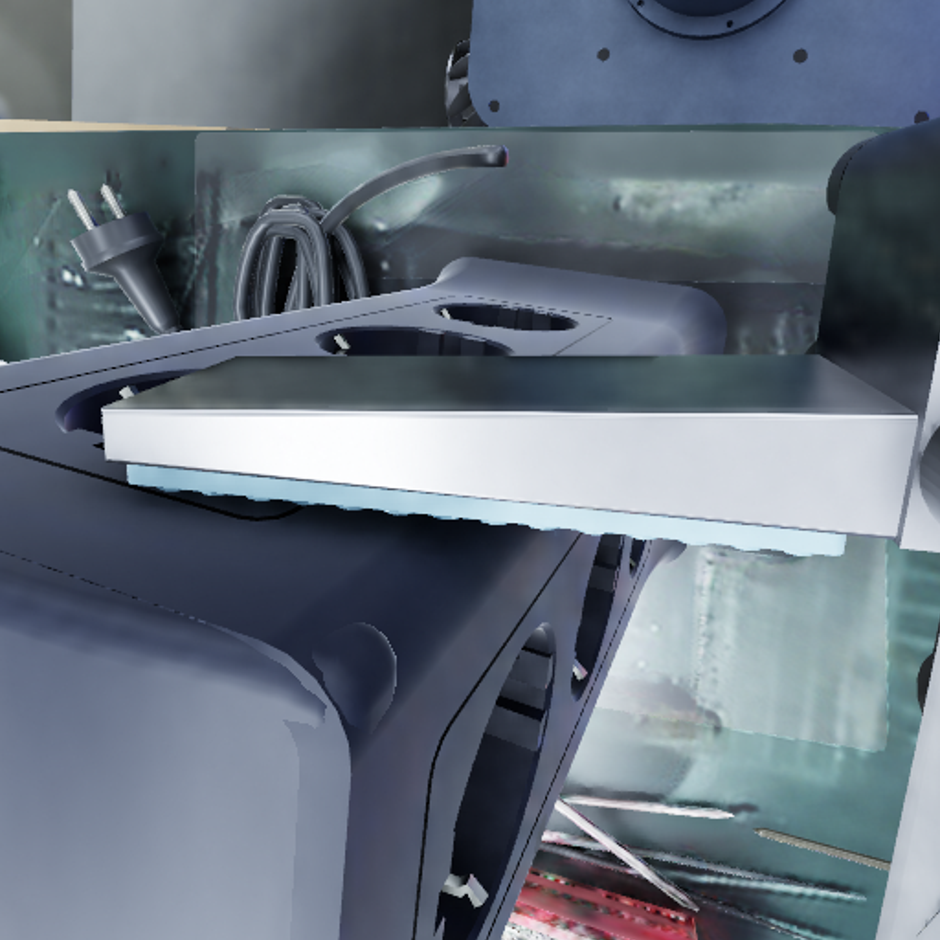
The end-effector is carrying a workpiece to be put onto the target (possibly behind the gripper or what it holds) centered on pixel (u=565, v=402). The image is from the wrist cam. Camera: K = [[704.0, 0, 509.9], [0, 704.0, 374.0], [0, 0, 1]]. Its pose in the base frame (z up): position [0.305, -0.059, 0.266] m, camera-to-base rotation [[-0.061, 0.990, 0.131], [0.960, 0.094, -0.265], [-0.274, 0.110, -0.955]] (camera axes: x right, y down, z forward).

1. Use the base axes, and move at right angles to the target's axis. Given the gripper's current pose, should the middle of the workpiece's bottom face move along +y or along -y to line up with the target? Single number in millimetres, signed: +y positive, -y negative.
-1.1

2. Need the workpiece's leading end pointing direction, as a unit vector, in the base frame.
[-0.07, 0.05, -1.00]

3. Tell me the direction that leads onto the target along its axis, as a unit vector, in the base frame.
[0.00, 0.00, -1.00]

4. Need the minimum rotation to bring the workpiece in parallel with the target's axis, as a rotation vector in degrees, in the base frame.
[-3, -4, 0]

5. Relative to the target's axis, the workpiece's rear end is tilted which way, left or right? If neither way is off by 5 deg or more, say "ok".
ok

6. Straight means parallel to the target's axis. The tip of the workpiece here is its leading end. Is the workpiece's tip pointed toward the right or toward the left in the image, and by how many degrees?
Toward the right, 3°

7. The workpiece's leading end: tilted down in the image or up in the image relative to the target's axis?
Up

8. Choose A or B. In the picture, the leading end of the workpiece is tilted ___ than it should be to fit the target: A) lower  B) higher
B

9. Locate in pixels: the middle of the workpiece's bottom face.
(558, 410)

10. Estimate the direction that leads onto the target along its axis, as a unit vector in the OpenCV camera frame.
[0.27, -0.11, 0.96]

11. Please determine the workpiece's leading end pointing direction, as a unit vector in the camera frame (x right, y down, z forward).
[0.33, -0.17, 0.93]

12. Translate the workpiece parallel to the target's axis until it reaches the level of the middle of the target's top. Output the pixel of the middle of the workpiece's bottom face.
(568, 402)
